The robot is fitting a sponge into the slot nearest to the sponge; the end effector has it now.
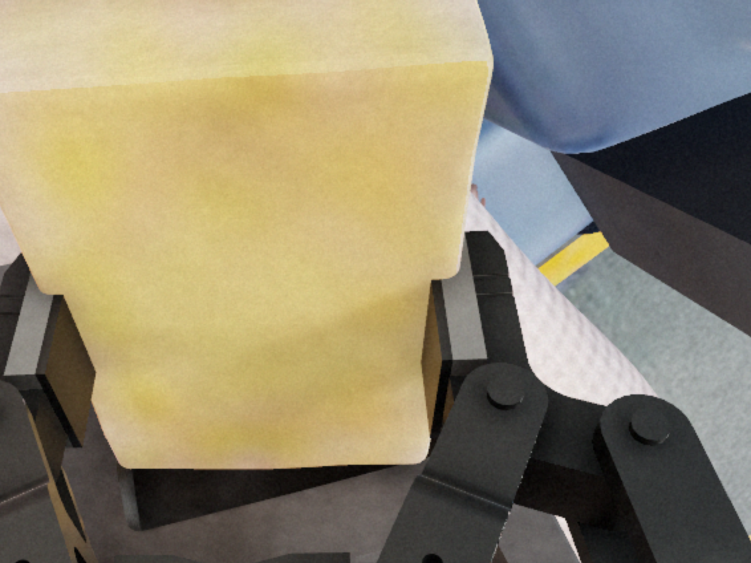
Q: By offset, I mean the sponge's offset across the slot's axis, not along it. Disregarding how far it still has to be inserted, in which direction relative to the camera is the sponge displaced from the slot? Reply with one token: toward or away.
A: away

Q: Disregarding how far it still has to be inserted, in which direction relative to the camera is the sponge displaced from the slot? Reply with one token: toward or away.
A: away

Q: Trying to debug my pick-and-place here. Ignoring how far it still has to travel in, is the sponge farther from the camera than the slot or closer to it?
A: Farther

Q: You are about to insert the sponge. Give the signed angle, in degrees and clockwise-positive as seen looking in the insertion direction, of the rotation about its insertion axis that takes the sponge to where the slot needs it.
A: -16°

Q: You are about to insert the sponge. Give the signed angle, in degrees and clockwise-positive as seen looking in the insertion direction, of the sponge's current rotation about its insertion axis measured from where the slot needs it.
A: +16°
